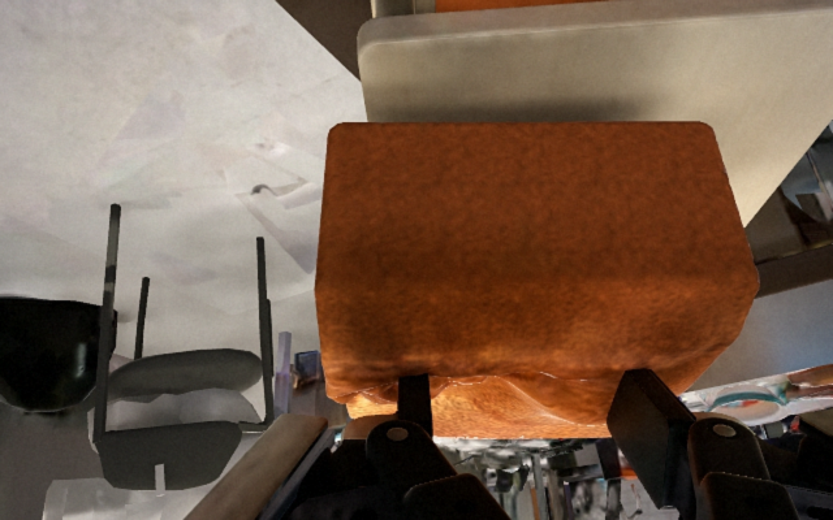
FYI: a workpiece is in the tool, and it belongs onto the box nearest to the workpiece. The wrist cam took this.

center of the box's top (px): (583, 193)
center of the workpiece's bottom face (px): (494, 227)
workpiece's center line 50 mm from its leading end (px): (507, 368)
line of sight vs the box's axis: 58 degrees
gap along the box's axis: 17.4 mm
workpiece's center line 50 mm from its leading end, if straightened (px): (514, 369)
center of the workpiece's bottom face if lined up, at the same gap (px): (592, 234)
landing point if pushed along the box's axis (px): (489, 185)
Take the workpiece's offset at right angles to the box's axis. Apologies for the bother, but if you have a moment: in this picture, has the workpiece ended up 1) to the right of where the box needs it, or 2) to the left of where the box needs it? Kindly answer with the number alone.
2
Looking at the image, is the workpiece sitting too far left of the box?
Yes
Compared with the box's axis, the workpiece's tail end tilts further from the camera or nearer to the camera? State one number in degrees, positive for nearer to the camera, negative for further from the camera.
1
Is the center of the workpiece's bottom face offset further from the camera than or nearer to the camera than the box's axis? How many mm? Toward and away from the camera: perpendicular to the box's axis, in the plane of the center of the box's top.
nearer, 17.0 mm
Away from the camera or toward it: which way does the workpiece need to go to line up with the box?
away
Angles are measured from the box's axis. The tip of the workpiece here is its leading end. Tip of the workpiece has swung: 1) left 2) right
2
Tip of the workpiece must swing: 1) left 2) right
1
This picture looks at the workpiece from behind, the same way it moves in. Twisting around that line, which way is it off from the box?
Clockwise.
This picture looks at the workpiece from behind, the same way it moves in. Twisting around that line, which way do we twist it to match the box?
Counterclockwise.
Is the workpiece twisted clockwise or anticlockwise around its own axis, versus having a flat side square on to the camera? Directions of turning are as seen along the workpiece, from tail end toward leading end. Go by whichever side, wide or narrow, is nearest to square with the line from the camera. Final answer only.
clockwise
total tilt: 2 degrees
